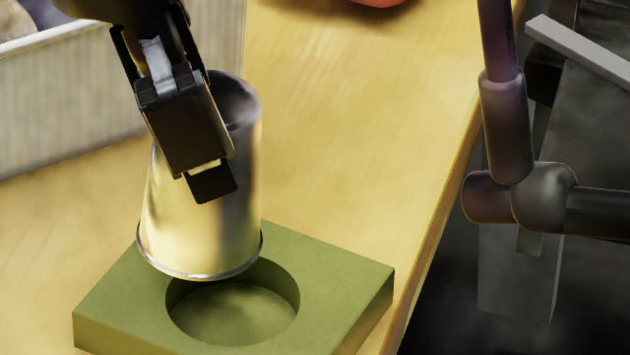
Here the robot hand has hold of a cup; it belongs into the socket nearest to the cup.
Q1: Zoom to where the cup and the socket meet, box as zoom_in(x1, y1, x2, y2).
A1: zoom_in(10, 15, 350, 355)
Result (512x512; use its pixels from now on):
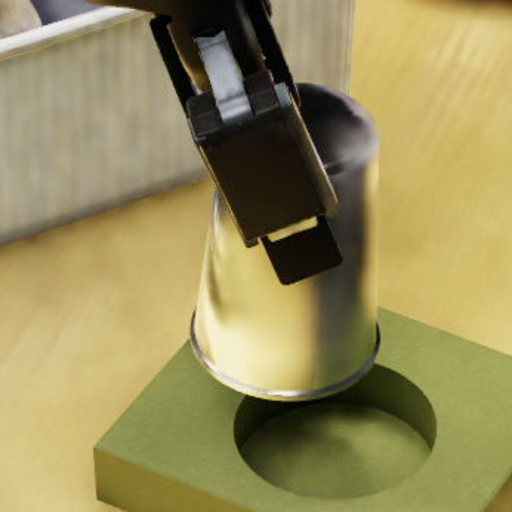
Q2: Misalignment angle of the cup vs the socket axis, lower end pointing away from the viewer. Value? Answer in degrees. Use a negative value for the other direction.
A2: -1
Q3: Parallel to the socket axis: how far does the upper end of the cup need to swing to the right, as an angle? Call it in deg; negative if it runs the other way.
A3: -4
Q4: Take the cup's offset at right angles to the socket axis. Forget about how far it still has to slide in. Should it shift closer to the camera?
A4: Yes
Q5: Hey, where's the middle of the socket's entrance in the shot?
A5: (335, 427)
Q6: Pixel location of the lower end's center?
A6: (284, 336)
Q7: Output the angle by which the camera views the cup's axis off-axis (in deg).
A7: 48
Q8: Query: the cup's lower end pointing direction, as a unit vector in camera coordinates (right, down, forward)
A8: [-0.10, 0.76, 0.64]
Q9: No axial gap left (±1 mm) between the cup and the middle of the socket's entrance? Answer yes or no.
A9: No
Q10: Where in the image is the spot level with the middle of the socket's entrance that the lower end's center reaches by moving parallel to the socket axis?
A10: (286, 402)
